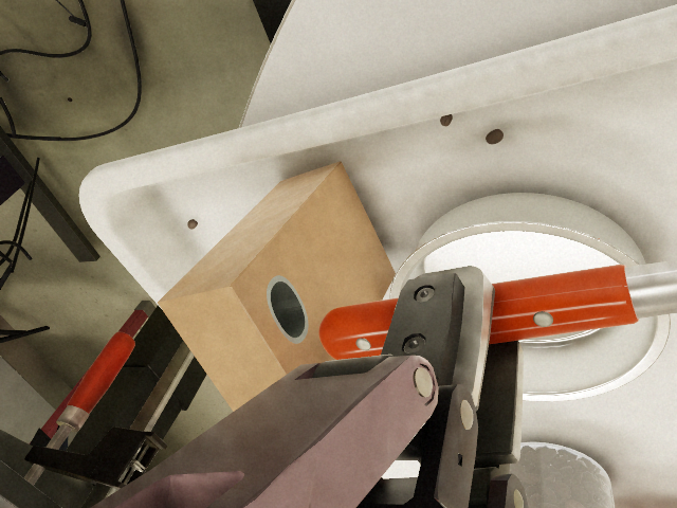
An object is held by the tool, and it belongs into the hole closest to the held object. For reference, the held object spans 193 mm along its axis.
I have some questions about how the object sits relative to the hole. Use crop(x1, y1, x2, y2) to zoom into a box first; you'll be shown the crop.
crop(210, 220, 420, 430)
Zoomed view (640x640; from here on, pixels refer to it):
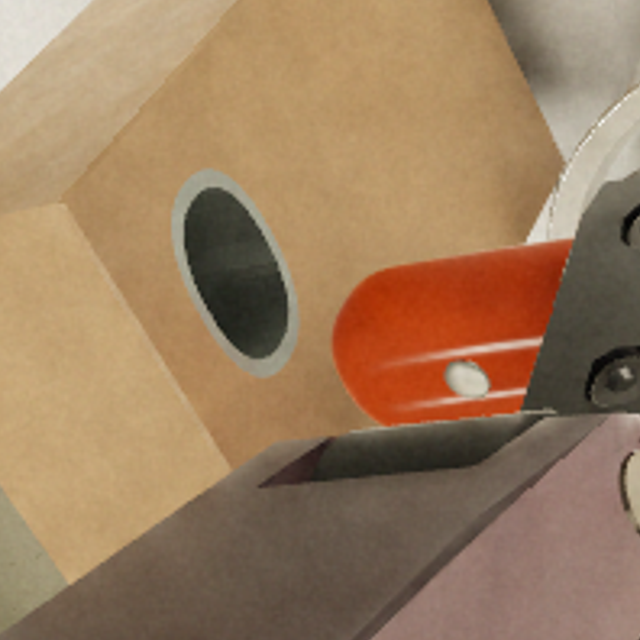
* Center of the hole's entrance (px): (237, 273)
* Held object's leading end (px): (347, 361)
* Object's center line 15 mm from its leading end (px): (473, 343)
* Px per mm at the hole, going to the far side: 6.1
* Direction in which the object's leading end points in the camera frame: [-0.82, 0.20, 0.53]
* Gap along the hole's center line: 9 mm
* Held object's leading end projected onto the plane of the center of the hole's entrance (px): (276, 371)
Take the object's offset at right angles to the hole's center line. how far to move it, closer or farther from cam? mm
closer, 4 mm
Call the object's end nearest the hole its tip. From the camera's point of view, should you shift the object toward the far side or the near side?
The near side
